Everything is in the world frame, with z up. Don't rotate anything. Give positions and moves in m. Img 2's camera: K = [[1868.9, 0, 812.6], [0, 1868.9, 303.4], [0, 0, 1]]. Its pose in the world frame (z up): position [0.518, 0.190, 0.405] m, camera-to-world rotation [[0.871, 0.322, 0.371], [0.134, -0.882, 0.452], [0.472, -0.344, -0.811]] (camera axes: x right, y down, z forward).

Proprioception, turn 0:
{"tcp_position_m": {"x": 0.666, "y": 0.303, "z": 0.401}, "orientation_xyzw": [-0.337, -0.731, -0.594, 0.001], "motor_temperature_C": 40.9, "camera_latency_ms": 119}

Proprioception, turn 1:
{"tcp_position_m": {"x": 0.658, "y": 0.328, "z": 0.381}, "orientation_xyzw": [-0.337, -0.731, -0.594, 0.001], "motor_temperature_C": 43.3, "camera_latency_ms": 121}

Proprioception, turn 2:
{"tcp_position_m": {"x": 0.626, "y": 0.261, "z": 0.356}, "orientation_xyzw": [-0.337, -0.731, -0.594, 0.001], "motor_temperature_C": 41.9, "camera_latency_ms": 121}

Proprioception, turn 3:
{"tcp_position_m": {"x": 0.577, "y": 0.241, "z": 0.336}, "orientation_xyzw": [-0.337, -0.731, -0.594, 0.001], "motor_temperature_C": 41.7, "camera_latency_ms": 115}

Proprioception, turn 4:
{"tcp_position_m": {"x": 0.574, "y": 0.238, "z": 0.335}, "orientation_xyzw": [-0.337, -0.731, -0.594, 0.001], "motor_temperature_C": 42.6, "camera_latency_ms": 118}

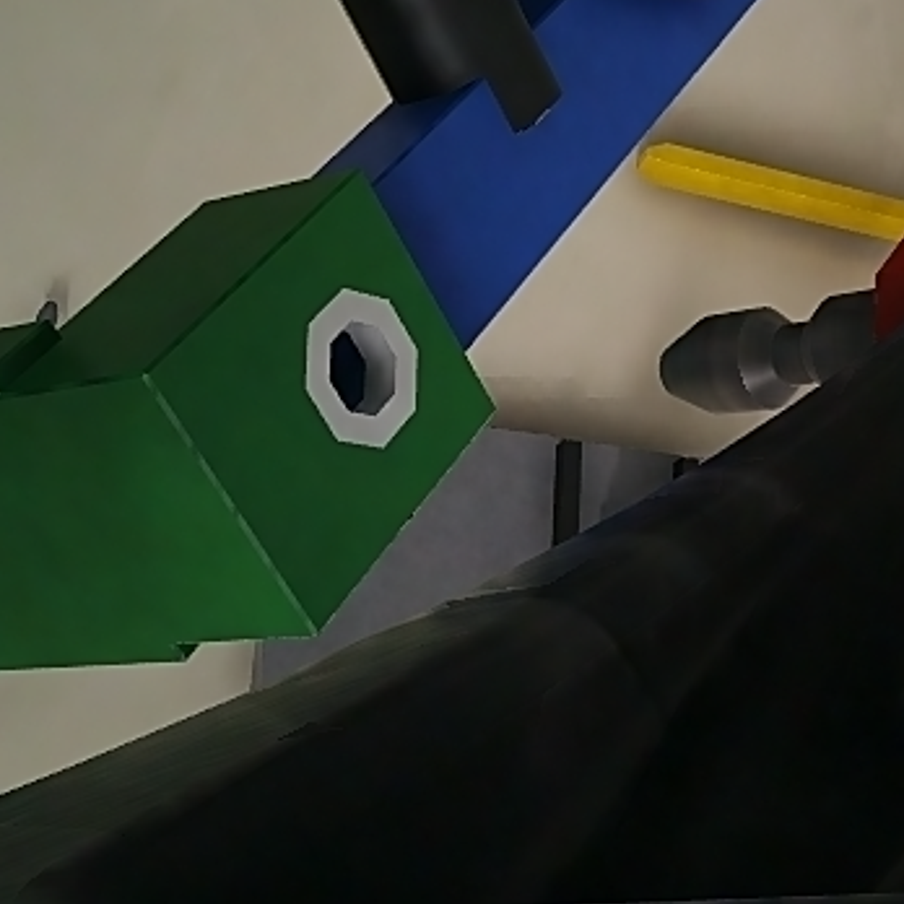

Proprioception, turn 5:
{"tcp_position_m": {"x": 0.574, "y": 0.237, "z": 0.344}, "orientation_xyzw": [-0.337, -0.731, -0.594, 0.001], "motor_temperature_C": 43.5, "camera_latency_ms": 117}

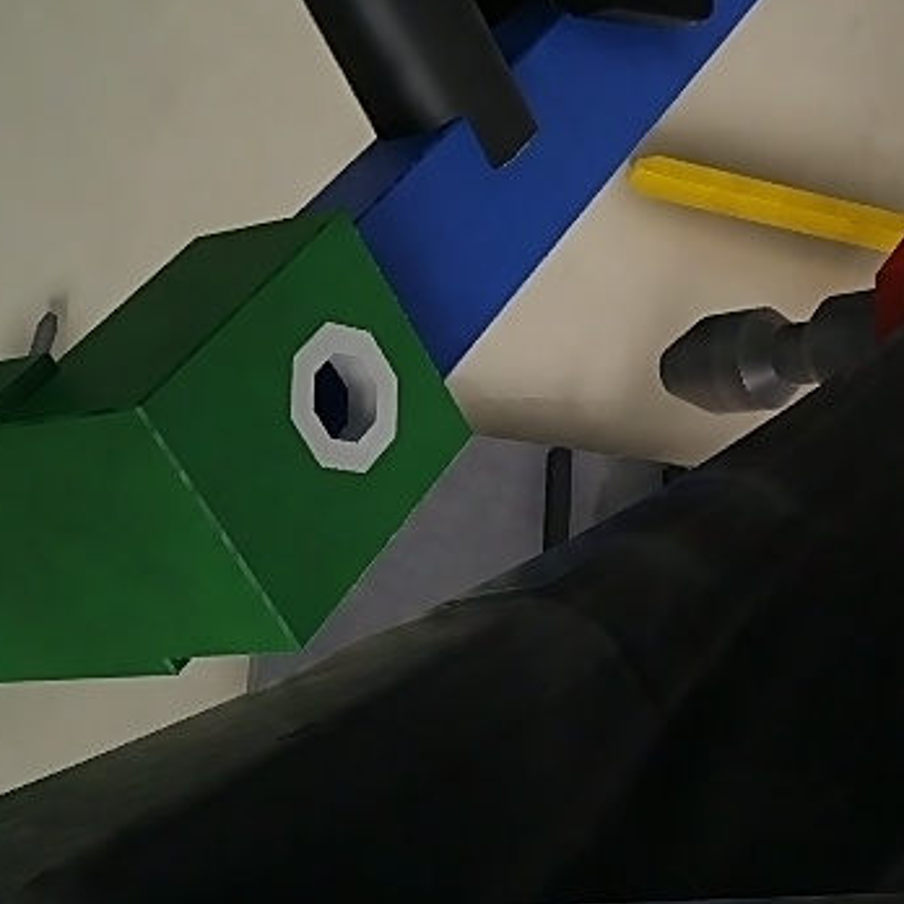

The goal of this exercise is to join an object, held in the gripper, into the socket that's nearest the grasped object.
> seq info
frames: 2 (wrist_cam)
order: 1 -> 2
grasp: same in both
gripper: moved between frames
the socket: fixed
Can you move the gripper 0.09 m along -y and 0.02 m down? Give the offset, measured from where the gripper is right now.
{"x": 0.000, "y": -0.090, "z": -0.020}
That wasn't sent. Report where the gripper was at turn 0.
{"x": 0.666, "y": 0.303, "z": 0.401}
